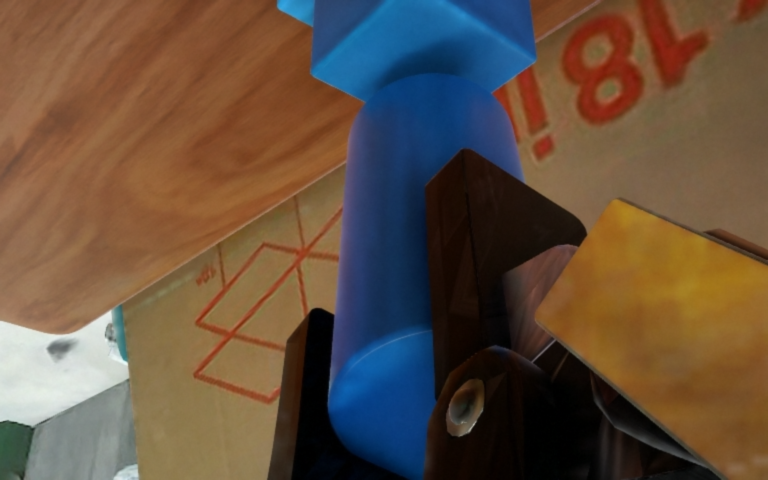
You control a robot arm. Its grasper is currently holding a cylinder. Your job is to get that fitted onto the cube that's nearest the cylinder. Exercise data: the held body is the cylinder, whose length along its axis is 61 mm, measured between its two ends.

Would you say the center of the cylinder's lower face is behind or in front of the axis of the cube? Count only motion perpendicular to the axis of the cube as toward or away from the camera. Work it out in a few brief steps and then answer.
Leading end at [430, 147], cube at [422, 68]
Gap along the axis ≈ 12.3 mm
Pushed straight on, it lands at [428, 93]
Its miss has a component of 24.7 px away from the viewer
Scale that way ≈ 3.61 px/mm
Offset = 24.7 / 3.61 = 6.8 mm
Answer: behind

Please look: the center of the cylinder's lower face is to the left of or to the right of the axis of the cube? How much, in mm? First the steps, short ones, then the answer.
Leading end at [430, 147], cube at [422, 68]
Gap along the axis ≈ 12.3 mm
Pushed straight on, it lands at [428, 93]
Its miss has a component of 5.2 px to the right
Scale that way ≈ 5.47 px/mm
Offset = 5.2 / 5.47 = 1.0 mm
Answer: right, 1.0 mm

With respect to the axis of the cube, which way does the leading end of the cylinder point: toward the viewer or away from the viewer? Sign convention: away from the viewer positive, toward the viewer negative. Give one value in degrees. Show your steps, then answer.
If it were straight, the cylinder would be seen about 54° from end-on
It's seen about 32° from end-on
Its tail end leans 54 - 32 = 22° toward the viewer, so its leading end points away from the viewer
Answer: 22

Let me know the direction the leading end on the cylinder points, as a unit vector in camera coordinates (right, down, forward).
[0.01, -0.62, 0.78]

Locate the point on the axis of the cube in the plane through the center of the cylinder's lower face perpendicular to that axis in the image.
[424, 123]

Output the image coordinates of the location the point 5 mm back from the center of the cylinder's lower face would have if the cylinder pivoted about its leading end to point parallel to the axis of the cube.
[431, 170]
